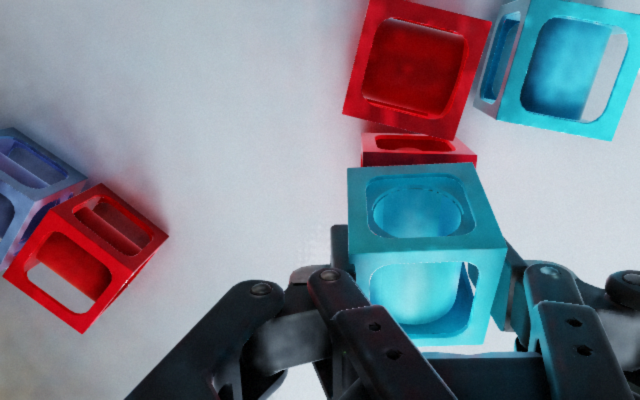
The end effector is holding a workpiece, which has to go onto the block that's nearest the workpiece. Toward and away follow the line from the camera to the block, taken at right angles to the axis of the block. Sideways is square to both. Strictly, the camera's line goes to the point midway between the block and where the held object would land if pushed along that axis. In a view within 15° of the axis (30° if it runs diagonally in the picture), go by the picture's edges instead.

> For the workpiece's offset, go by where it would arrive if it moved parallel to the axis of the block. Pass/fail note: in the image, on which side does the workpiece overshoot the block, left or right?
Left
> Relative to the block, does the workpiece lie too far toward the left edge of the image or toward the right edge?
It lies too far toward the left edge.
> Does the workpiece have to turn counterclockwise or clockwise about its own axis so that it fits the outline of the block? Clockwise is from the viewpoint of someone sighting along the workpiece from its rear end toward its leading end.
Clockwise
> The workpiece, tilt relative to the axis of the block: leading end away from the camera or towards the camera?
Towards
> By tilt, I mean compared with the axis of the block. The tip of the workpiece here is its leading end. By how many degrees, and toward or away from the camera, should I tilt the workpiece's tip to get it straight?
19 degrees, away from the camera.
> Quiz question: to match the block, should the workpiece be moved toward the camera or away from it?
Away from it
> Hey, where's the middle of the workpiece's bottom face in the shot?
(405, 213)
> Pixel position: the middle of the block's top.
(416, 207)
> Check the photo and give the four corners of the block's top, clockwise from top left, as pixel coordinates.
(362, 152), (478, 153), (467, 259), (359, 257)
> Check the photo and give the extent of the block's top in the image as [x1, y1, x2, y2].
[359, 152, 478, 259]
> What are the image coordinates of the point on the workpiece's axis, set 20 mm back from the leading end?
(414, 248)
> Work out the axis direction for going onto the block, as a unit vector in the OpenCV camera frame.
[0.07, -0.31, 0.95]
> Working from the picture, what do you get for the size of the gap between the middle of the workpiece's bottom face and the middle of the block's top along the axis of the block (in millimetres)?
10.8
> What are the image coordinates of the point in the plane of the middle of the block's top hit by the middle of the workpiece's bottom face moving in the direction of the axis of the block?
(403, 204)
